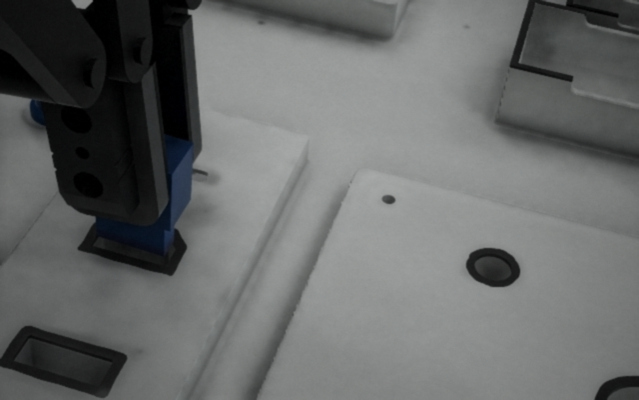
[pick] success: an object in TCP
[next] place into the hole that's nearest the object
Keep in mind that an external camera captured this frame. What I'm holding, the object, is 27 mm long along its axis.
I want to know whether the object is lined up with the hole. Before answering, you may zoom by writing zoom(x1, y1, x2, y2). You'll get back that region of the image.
zoom(60, 180, 200, 320)
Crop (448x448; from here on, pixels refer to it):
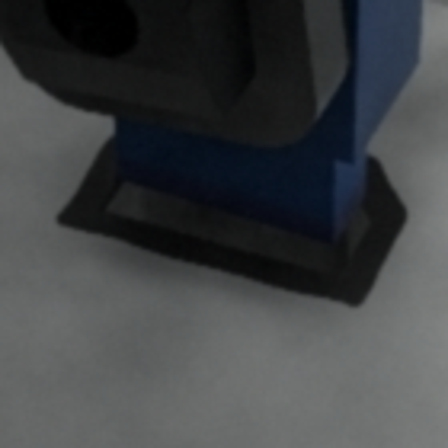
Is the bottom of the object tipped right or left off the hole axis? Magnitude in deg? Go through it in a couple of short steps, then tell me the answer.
Bottom at [247, 177]
10 mm back along its center line: [247, 73]
If it were straight, that would be at [243, 74]
The difference has a component of 4.3 px right
At about 14.57 px/mm, that's 4.3 / 14.57 = 0.3 mm
Its tail end leans asin(0.3 / 10) = 2° that way, so its bottom points left
Answer: left, 2°
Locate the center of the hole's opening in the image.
[250, 198]
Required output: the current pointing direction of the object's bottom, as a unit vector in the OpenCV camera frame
[-0.11, 0.75, 0.66]
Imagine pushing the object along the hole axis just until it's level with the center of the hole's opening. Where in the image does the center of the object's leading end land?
[248, 201]
